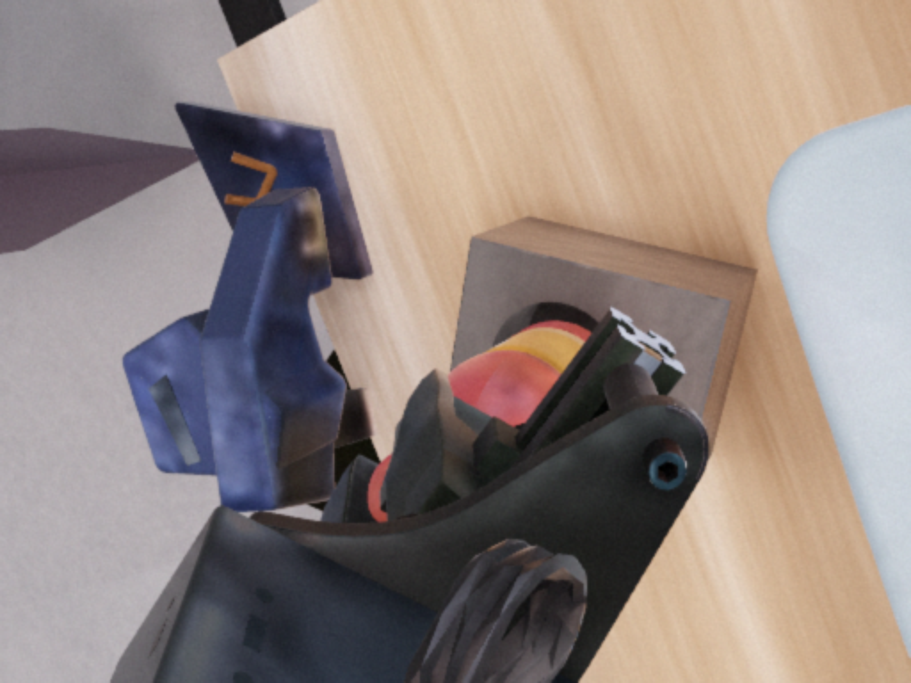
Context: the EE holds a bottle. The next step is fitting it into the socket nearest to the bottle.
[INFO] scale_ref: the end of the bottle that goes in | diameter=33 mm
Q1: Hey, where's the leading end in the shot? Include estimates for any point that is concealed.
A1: [557, 381]
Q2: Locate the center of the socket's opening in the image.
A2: [553, 369]
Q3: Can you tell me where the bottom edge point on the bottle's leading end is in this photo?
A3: [555, 441]
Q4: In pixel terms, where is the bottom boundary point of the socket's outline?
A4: [552, 434]
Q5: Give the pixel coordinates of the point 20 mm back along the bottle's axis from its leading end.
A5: [540, 397]
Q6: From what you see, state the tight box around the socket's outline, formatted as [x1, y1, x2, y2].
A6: [490, 302, 620, 434]
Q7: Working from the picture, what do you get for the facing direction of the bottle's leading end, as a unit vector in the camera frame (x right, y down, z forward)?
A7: [0.31, -0.15, 0.94]
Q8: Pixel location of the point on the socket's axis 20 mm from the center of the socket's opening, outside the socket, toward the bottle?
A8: [527, 389]
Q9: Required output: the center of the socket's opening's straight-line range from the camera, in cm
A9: 27.8 cm
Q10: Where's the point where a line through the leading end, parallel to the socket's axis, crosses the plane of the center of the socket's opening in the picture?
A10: [562, 378]
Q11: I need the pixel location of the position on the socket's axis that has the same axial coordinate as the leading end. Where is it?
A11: [549, 372]
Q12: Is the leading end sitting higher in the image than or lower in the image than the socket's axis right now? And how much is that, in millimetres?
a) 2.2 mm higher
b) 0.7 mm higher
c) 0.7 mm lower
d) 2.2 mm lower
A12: d
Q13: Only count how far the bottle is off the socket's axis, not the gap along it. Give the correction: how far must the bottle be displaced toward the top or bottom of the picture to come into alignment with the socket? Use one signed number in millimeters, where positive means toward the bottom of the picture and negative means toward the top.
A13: -2.2 mm
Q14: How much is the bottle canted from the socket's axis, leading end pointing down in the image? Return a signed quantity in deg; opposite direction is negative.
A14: 5.0
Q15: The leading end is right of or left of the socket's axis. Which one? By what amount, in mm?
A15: 2.3 mm right
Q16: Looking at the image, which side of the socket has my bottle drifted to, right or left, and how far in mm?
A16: Right, 2.3 mm
